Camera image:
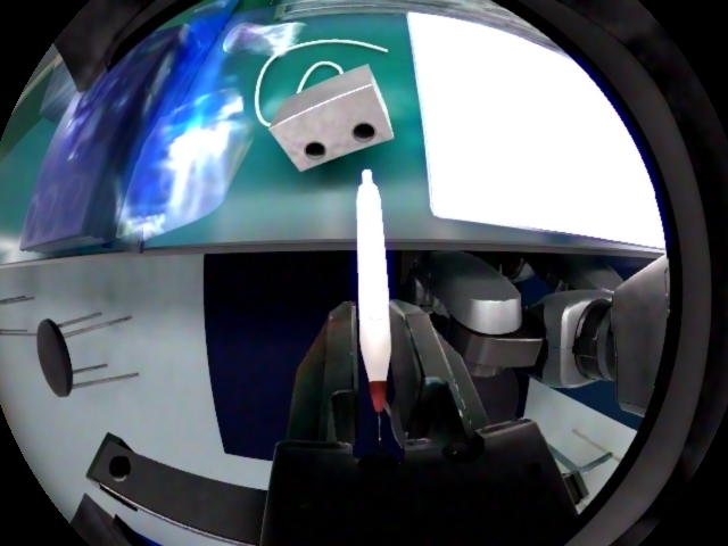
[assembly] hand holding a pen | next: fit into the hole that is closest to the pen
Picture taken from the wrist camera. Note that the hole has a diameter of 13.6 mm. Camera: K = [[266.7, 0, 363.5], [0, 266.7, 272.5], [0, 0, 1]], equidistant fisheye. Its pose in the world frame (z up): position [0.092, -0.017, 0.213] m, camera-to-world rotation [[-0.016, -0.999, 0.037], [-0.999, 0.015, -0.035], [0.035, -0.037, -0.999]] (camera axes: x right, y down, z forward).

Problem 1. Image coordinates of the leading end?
(366, 172)
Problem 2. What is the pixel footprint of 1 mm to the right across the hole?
1.5
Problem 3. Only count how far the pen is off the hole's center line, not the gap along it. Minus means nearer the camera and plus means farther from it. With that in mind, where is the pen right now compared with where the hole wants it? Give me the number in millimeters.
+5.7 mm
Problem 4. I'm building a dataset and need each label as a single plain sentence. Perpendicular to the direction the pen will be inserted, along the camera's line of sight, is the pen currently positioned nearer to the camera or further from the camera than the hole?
It is positioned further from the camera.
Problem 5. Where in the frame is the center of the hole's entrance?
(363, 132)
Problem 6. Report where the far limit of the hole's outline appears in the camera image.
(364, 141)
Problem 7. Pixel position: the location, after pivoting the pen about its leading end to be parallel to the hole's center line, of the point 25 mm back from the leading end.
(368, 203)
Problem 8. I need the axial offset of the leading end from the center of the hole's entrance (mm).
37.3
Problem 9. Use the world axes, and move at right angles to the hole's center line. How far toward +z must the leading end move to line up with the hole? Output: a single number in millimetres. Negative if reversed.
+5.0
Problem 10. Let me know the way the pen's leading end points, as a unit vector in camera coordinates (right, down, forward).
[-0.03, -0.88, 0.48]
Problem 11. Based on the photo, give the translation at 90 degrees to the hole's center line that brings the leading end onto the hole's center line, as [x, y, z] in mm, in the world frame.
[2.7, 0.6, 5.0]
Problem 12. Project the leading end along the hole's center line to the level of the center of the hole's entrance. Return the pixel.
(364, 139)
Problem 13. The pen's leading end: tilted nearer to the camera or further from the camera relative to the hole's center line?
Nearer
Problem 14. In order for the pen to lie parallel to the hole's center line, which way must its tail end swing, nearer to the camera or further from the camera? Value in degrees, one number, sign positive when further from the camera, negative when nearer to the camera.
-2
